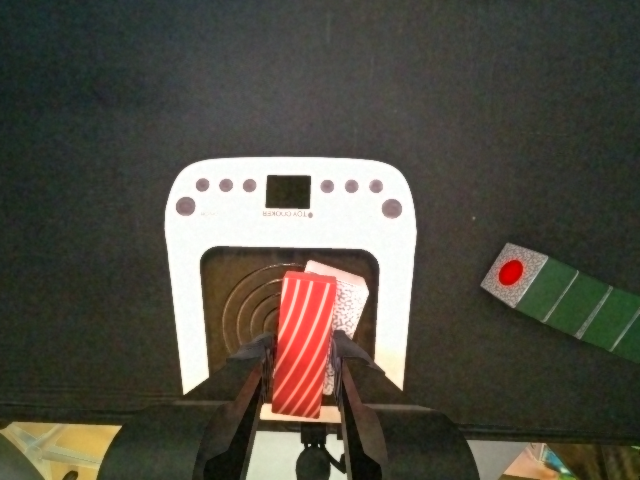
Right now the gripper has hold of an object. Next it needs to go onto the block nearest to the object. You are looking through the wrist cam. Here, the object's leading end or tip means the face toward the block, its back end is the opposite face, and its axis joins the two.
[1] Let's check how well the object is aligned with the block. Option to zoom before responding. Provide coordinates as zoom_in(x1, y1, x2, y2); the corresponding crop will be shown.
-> zoom_in(150, 210, 380, 440)
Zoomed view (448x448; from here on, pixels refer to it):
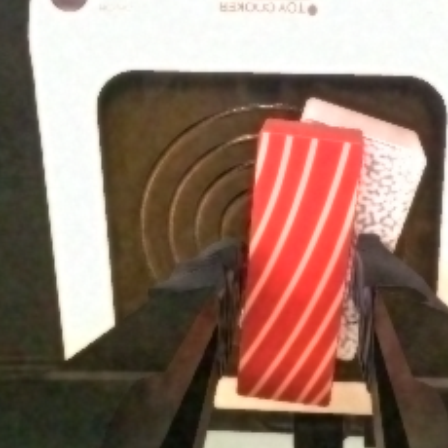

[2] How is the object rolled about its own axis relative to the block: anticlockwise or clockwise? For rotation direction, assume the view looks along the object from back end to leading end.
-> anticlockwise

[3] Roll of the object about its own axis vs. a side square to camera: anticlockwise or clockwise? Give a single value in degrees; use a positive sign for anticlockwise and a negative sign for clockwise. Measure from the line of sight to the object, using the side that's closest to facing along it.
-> +3

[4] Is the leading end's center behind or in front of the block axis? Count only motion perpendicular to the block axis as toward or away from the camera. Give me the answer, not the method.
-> in front

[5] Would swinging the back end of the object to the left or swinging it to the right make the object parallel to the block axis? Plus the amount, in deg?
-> 0 degrees

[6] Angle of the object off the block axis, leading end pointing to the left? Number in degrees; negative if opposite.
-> 0

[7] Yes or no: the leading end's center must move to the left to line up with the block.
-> no

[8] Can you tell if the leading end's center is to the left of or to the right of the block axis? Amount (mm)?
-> 7.6 mm left
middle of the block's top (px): [328, 246]
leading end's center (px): [300, 254]
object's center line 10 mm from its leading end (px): [296, 277]
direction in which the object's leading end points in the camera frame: [0.04, -0.20, 0.98]
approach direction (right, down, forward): [0.04, -0.20, 0.98]
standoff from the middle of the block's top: 10.7 mm
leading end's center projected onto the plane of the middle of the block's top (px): [303, 232]
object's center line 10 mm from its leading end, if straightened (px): [296, 277]
